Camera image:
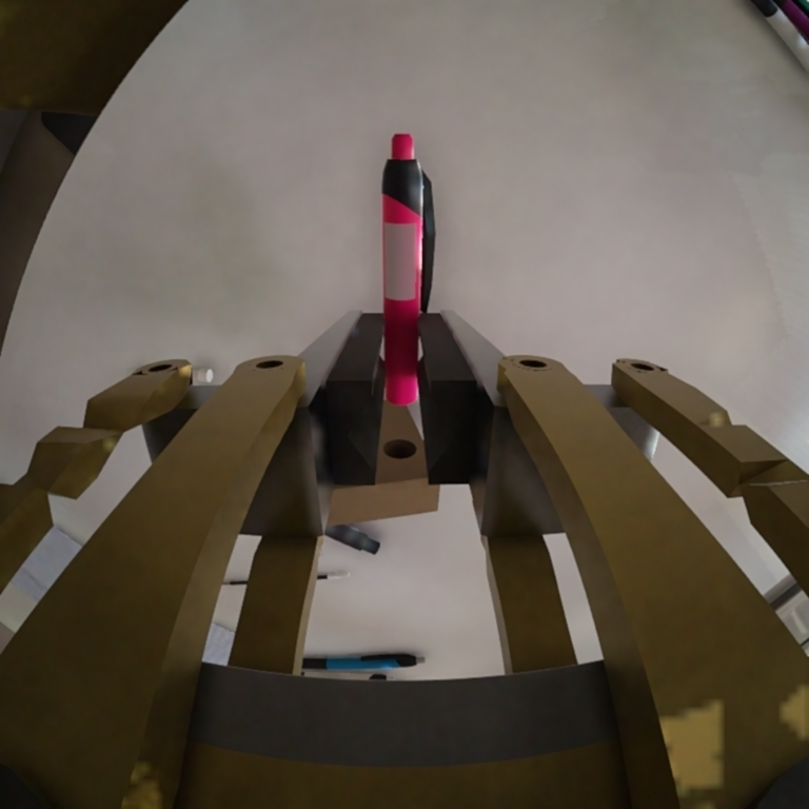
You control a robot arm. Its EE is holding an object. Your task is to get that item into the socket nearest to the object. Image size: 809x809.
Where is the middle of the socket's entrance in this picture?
[399, 448]
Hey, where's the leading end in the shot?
[401, 395]
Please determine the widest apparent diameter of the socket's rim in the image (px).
34 px
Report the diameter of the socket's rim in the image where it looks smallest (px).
20 px
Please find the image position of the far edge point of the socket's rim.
[399, 439]
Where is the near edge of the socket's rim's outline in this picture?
[399, 459]
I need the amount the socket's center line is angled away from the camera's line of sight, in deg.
55 deg
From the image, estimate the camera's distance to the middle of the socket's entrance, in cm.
15.3 cm
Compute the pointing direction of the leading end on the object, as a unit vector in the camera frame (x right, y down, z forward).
[-0.01, 0.81, 0.59]
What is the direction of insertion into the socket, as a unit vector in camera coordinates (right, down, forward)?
[-0.02, 0.87, 0.49]
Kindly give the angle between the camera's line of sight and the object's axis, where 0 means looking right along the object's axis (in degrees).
55 deg
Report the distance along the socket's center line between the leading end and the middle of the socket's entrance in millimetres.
22 mm
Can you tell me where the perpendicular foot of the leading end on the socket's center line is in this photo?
[400, 395]
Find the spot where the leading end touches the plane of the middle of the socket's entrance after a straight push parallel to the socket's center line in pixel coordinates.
[400, 449]
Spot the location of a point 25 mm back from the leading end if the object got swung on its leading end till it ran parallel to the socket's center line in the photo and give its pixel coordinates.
[402, 325]
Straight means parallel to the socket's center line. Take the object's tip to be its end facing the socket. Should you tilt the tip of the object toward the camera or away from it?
toward
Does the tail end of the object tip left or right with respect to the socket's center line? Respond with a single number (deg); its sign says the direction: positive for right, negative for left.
-1
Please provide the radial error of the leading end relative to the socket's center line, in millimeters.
0 mm
